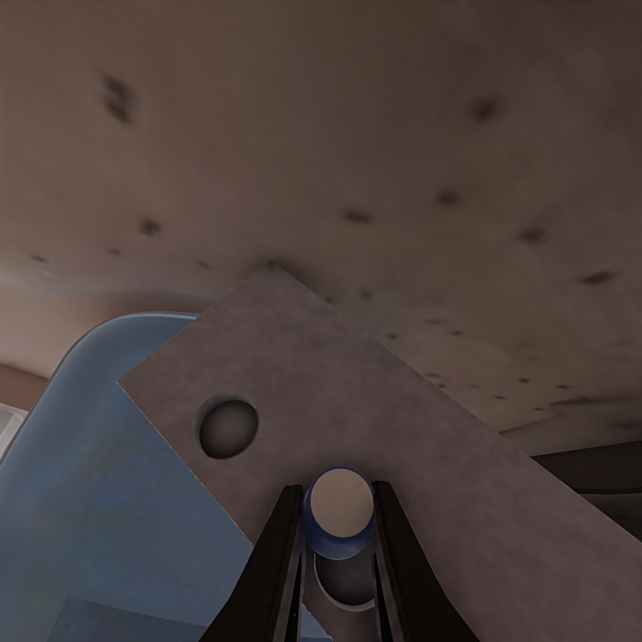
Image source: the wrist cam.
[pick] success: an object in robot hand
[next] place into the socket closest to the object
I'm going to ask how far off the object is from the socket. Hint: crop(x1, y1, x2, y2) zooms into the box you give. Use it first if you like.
crop(180, 332, 490, 642)
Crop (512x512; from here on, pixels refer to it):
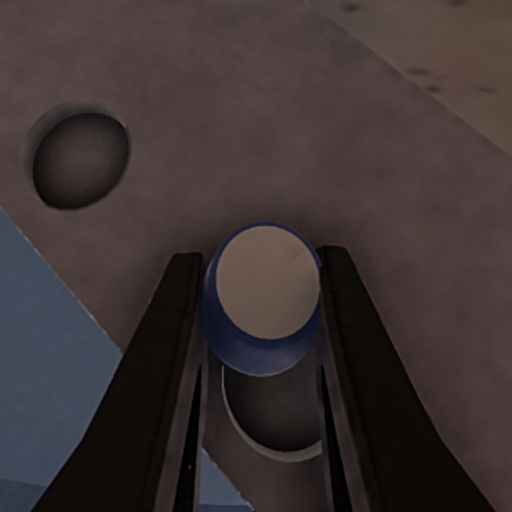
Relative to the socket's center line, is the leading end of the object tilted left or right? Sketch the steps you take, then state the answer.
Leading end at (258, 304)
10 mm back along its center line: (264, 289)
If it were straight, that would be at (260, 302)
The difference has a component of 4.1 px right
At about 6.65 px/mm, that's 4.1 / 6.65 = 0.6 mm
Its tail end leans asin(0.6 / 10) = 3° that way, so its leading end points left
=> Left
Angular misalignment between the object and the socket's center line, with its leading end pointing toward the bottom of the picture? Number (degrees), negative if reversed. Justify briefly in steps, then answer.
Leading end at (258, 304)
10 mm back along its center line: (264, 289)
If it were straight, that would be at (260, 302)
The difference has a component of 13.2 px toward the top of the picture
At about 7.52 px/mm, that's 13.2 / 7.52 = 1.8 mm
Its tail end leans asin(1.8 / 10) = 10° that way, so its leading end points toward the bottom of the picture
=> +10
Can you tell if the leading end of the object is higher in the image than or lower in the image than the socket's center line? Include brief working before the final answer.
Leading end at (258, 304), socket at (287, 378)
Gap along the axis ≈ 16.6 mm
Pushed straight in, it lands at (256, 308)
Its miss has a component of 70.1 px toward the top of the picture
Scale that way ≈ 6.38 px/mm
Offset = 70.1 / 6.38 = 11.0 mm
=> Higher
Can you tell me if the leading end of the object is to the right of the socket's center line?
No
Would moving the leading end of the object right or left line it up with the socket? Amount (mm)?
5.4 mm right
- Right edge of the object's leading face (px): (318, 305)
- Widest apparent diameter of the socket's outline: 159 px
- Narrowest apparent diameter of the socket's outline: 131 px
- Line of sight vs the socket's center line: 5°
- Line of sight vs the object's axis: 13°
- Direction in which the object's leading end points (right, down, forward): [-0.05, 0.65, 0.76]
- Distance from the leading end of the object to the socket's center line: 12.3 mm
